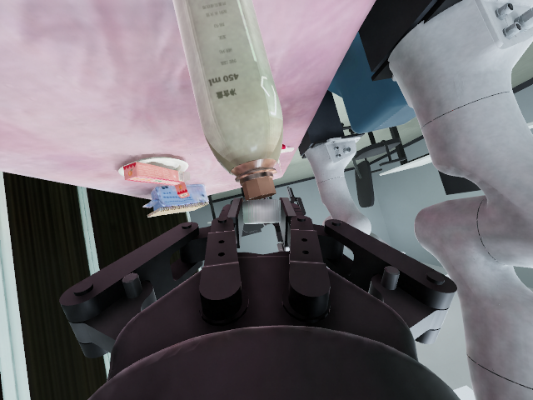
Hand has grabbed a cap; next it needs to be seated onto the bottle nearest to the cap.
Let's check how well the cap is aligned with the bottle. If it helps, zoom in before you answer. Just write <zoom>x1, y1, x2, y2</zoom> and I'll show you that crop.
<zoom>220, 160, 320, 260</zoom>
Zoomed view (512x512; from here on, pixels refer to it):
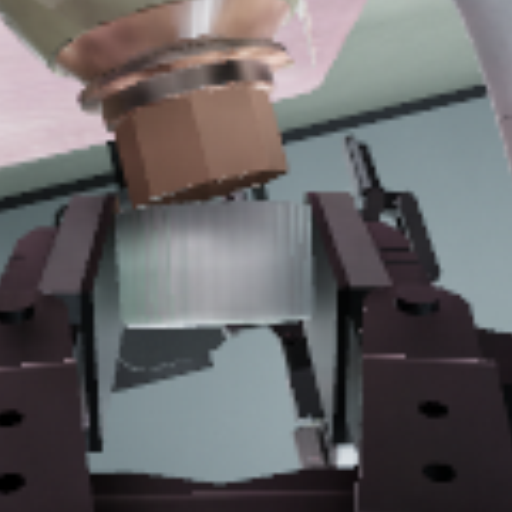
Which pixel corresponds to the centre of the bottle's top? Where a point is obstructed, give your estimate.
[211, 190]
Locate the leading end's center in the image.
[214, 211]
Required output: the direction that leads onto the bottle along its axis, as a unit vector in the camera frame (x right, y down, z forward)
[-0.24, -0.97, 0.09]
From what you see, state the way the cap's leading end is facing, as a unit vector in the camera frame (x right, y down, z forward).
[-0.04, -0.99, 0.10]
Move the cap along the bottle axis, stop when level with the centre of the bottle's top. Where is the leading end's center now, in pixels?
[209, 191]
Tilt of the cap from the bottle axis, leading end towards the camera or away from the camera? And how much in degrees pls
0 degrees
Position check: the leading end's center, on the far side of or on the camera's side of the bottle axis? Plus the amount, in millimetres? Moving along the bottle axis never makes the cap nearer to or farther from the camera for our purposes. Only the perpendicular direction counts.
Unclear from this view: probably between 4 mm to the camera's side and 19 mm to the far side. A closer look or another angle would help.
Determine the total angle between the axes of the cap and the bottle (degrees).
12 degrees
